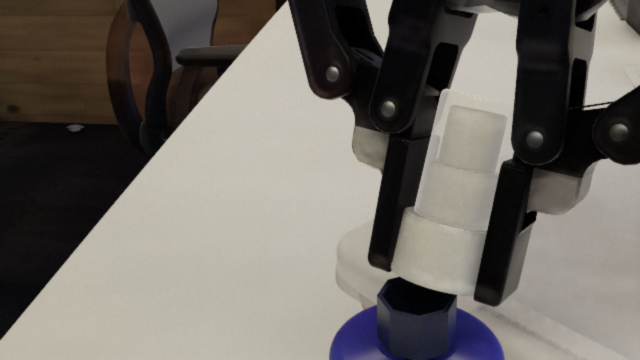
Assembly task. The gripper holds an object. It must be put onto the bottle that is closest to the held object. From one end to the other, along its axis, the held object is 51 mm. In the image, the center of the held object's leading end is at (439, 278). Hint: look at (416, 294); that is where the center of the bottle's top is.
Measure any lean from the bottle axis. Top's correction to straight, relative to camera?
18.9° toward the camera.
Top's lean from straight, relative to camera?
18.9° away from the camera.
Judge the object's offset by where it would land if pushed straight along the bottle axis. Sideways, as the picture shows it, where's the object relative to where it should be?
Too far right
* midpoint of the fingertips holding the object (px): (441, 279)
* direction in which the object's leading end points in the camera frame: [-0.20, 0.97, 0.15]
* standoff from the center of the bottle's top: 5.4 mm
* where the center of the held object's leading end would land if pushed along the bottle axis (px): (439, 295)
